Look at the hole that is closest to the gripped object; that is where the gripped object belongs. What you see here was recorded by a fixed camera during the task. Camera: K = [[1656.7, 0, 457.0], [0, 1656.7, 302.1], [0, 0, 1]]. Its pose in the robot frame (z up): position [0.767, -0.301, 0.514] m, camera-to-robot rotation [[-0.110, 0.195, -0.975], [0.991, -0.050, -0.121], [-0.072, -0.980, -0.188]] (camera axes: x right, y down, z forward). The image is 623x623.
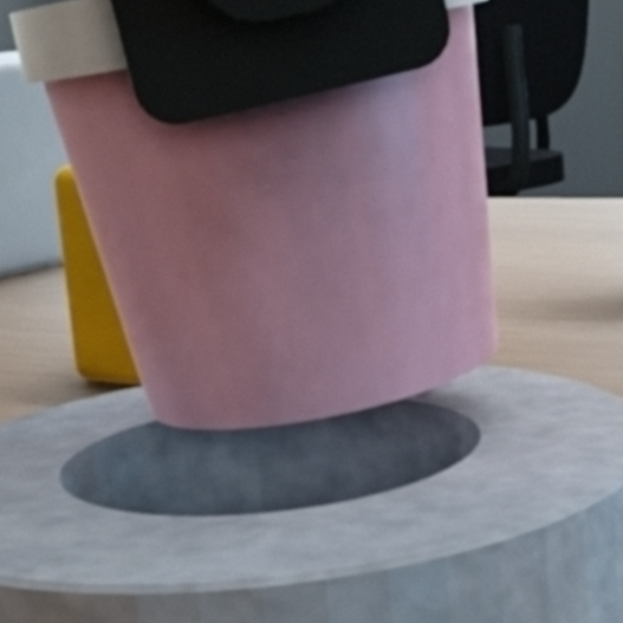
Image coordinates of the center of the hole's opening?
[272, 449]

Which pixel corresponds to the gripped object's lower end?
[325, 373]

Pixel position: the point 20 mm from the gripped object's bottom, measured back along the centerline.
[294, 217]

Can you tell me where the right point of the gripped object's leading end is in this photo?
[497, 339]

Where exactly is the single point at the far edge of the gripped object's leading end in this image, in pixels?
[319, 338]

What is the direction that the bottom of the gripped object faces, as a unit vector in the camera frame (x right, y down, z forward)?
[0.17, 0.97, 0.19]

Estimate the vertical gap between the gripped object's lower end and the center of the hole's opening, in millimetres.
6.3

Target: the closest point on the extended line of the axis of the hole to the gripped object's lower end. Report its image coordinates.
[267, 397]

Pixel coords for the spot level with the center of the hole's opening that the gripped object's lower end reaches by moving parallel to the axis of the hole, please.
[329, 422]

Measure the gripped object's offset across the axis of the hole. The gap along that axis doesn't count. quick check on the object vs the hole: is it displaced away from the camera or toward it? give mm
away from the camera, 10.0 mm

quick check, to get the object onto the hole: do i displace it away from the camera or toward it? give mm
toward the camera, 10.0 mm

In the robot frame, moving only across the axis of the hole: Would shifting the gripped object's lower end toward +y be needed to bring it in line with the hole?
No

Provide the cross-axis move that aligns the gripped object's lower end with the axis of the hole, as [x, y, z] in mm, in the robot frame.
[11.3, -4.8, 0.0]

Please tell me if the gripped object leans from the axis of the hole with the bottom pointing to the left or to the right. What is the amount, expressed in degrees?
6° right

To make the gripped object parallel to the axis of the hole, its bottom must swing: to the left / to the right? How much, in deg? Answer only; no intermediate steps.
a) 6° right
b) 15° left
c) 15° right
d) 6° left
d

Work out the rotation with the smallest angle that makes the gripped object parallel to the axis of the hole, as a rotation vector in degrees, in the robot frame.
[-6, -1, 0]

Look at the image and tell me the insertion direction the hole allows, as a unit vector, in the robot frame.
[0.00, 0.00, -1.00]
